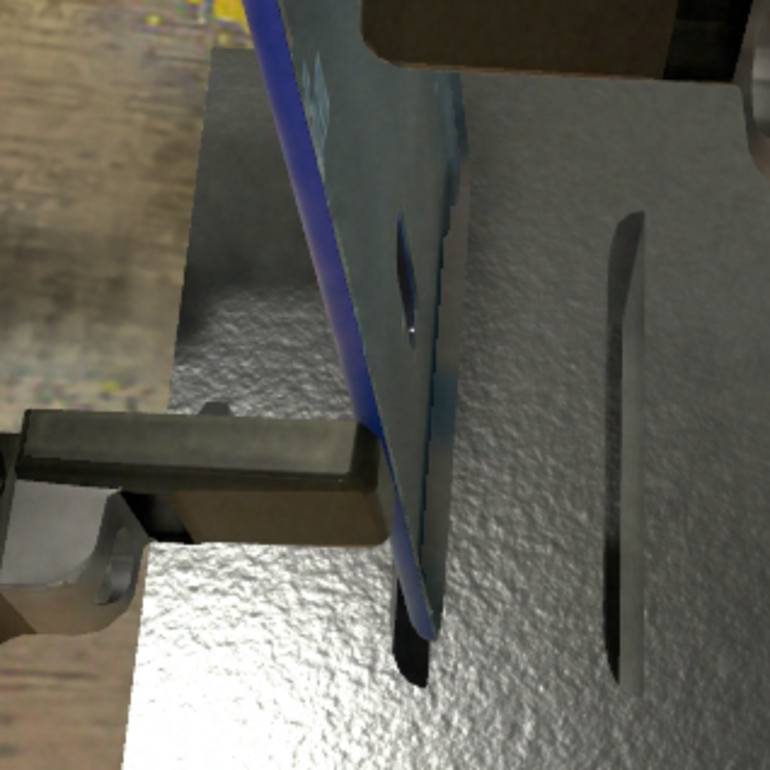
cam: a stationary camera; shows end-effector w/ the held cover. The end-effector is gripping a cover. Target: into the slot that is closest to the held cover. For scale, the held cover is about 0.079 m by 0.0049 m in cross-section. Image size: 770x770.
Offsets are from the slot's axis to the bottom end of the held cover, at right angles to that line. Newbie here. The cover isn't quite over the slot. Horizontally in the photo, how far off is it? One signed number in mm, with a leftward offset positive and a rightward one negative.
-2.9 mm
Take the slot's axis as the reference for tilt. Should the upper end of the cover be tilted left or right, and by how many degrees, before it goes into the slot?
Right, 5 degrees
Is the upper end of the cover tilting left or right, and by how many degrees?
Left, 5 degrees
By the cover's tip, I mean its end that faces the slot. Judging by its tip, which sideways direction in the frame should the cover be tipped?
Left
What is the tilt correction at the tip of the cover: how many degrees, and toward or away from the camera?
2° toward the camera
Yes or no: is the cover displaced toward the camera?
No
